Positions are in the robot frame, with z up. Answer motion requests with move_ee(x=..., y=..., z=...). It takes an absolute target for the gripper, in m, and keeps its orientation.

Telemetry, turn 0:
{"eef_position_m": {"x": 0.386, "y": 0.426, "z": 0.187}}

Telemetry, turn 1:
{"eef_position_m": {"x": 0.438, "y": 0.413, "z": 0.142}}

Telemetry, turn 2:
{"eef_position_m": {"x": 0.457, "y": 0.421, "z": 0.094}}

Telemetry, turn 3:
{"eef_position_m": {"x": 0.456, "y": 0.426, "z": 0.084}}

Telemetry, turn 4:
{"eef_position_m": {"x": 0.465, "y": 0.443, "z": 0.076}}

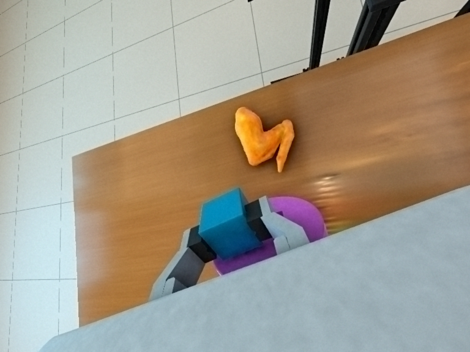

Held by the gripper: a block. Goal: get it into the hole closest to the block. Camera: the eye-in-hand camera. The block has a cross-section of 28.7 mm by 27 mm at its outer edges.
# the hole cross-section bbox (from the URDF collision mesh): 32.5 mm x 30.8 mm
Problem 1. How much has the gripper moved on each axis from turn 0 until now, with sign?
{"x": 0.079, "y": 0.017, "z": -0.111}
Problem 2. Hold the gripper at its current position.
move_ee(x=0.465, y=0.443, z=0.076)
